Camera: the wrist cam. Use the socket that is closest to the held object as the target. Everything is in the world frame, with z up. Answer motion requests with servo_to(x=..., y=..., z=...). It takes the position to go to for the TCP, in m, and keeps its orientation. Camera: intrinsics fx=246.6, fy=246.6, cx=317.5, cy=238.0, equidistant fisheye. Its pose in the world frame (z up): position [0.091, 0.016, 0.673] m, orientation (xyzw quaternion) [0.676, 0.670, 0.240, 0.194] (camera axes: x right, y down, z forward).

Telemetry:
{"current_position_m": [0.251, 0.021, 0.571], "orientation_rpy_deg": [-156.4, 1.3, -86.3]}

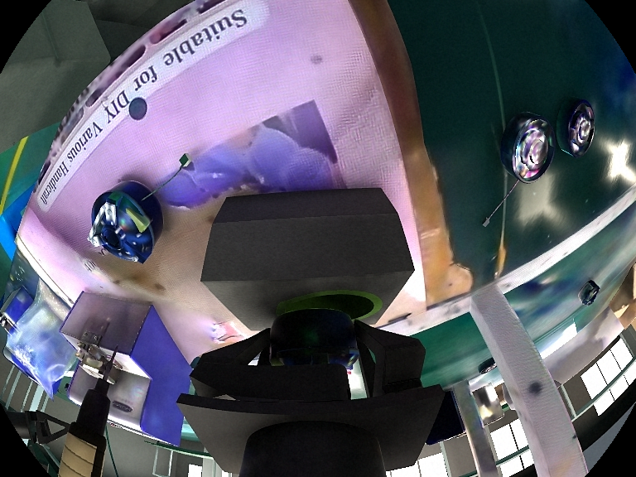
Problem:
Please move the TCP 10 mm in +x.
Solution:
servo_to(x=0.261, y=0.021, z=0.571)
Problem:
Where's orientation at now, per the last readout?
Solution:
[-156.4, 1.3, -86.3]
